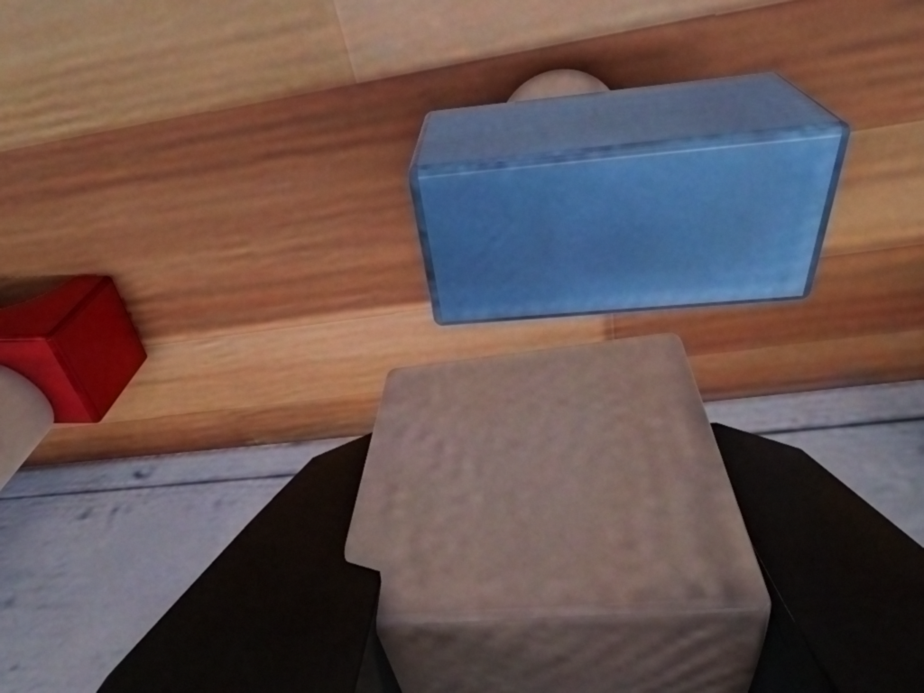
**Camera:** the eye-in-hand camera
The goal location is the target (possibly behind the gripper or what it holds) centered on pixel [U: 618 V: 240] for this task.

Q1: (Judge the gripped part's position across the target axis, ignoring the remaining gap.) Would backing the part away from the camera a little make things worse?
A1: Yes
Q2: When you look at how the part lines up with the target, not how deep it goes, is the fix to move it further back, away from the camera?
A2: No
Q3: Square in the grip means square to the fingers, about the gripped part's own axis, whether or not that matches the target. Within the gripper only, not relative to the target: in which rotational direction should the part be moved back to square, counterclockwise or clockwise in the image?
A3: Clockwise
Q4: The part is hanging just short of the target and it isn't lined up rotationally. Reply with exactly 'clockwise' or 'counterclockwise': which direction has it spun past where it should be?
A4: counterclockwise
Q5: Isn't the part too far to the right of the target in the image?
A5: No
